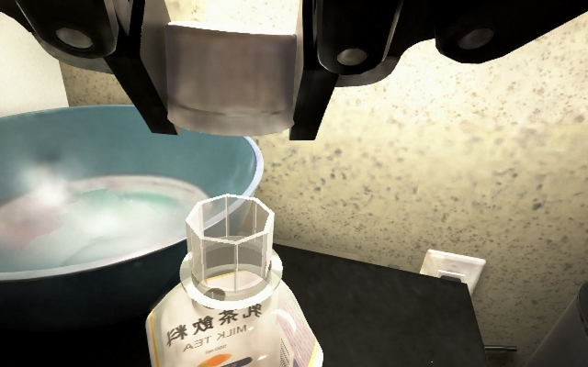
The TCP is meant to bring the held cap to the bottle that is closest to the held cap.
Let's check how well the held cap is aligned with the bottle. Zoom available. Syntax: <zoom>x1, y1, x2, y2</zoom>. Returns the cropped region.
<zoom>50, 0, 400, 350</zoom>
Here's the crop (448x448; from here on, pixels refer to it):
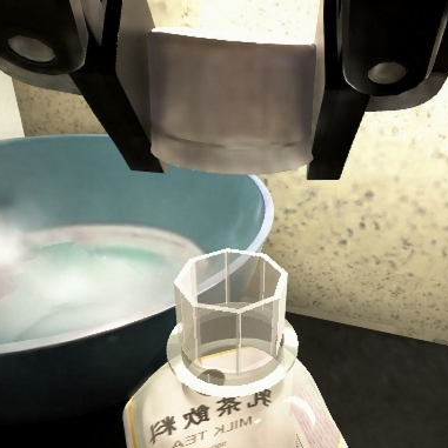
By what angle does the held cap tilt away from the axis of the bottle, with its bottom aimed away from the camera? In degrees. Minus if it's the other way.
-7
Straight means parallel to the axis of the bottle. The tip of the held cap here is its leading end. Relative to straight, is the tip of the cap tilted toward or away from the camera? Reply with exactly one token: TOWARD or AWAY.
TOWARD
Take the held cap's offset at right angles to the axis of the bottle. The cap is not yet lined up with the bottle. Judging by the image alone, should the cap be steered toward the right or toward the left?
Toward the left
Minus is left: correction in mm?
-0.6 mm
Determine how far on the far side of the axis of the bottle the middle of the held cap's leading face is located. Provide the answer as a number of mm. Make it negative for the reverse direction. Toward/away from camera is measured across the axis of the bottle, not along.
-2.1
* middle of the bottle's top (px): (232, 277)
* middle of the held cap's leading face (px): (234, 153)
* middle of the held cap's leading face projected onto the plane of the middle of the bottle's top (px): (235, 282)
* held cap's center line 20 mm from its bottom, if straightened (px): (234, 46)
